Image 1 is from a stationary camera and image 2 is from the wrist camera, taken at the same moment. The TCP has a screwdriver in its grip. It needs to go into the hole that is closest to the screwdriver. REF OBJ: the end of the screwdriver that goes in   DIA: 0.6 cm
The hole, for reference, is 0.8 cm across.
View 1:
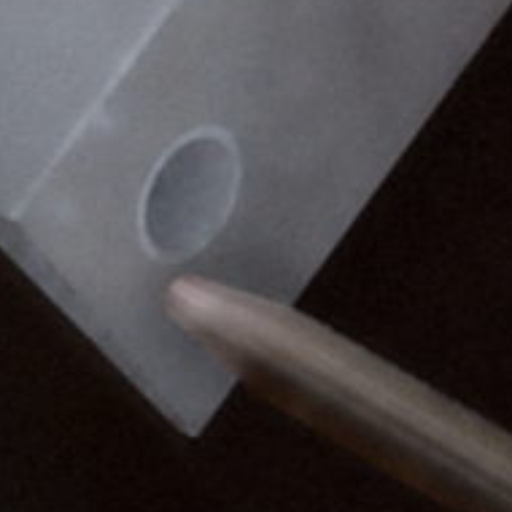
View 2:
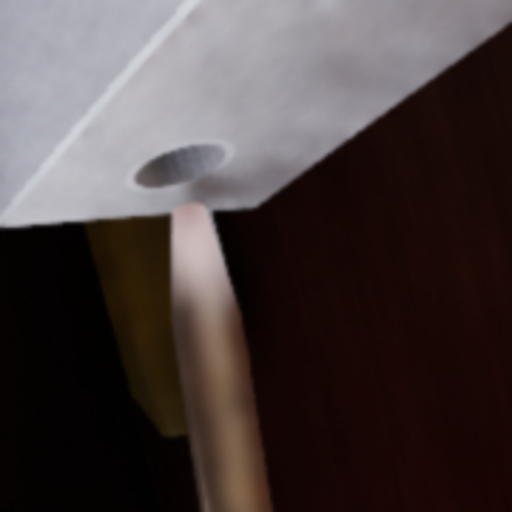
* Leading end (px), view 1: x=183, y=296
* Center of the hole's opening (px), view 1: x=189, y=195
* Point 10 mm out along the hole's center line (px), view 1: x=300, y=251
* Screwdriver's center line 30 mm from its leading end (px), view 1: x=474, y=468
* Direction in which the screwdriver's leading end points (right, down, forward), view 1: [-0.59, -0.34, 0.73]
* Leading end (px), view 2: x=188, y=209
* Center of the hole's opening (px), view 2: x=180, y=166
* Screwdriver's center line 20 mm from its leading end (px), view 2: x=223, y=429
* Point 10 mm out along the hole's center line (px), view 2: x=216, y=276
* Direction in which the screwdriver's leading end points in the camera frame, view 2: [-0.15, -0.98, 0.15]
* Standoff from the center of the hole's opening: 2 mm
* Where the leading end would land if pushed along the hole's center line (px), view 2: x=183, y=192
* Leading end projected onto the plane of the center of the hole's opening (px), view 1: x=164, y=286
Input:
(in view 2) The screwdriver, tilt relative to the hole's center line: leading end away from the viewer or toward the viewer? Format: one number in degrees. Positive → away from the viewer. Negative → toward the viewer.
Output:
1
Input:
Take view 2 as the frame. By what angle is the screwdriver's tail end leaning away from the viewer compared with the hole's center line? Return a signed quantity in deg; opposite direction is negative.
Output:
-1
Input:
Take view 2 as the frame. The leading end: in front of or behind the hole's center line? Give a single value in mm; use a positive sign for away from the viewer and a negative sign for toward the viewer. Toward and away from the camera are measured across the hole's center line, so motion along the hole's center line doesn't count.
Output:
6
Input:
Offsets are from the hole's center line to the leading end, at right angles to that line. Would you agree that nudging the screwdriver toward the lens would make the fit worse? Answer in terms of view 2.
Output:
No
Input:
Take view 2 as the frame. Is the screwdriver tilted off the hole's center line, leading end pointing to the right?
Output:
Yes
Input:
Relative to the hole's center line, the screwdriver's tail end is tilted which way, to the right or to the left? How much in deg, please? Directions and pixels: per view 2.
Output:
Left, 8 degrees
